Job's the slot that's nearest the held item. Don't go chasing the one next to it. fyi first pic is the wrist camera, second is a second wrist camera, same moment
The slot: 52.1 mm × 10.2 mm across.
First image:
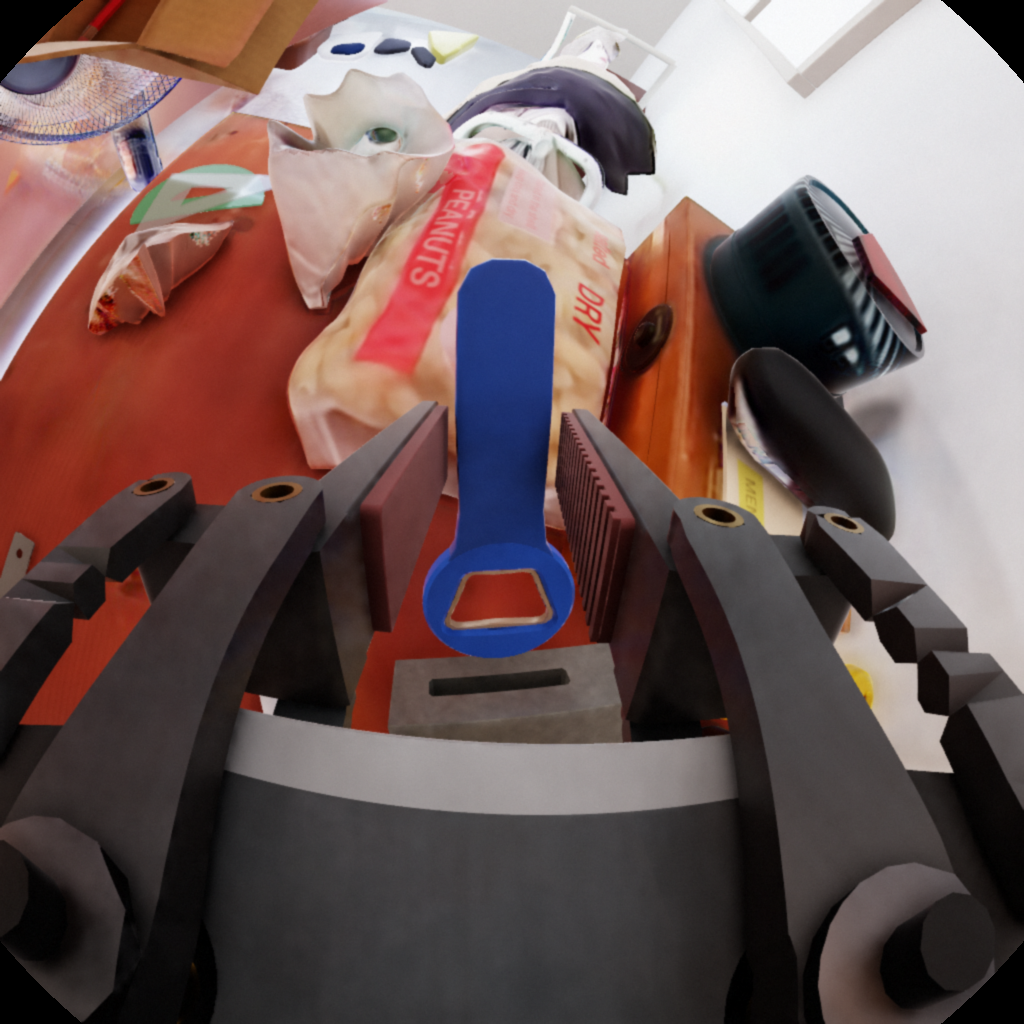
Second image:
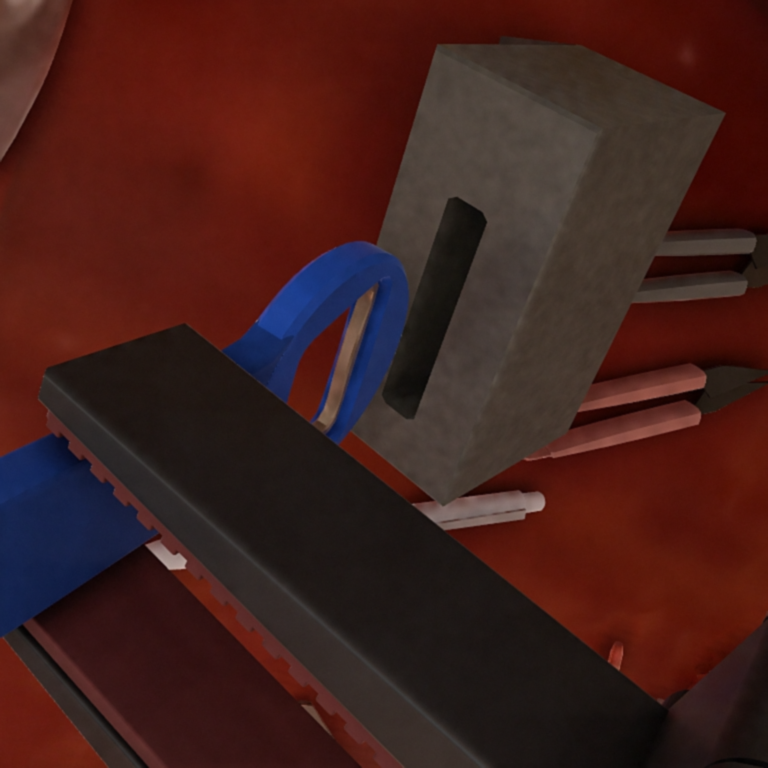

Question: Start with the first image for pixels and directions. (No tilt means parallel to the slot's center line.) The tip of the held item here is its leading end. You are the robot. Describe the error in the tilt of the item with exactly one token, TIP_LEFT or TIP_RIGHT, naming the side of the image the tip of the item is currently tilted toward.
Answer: TIP_LEFT

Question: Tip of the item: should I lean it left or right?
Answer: Right.

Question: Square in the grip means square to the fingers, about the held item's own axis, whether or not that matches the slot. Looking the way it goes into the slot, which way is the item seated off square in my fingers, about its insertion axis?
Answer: Counterclockwise

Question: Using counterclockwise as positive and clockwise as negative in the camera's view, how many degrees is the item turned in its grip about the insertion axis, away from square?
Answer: +8°

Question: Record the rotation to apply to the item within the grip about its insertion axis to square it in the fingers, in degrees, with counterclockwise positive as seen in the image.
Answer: -8°

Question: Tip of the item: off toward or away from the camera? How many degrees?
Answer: Away, 9°

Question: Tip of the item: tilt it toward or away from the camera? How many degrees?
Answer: Toward, 9°
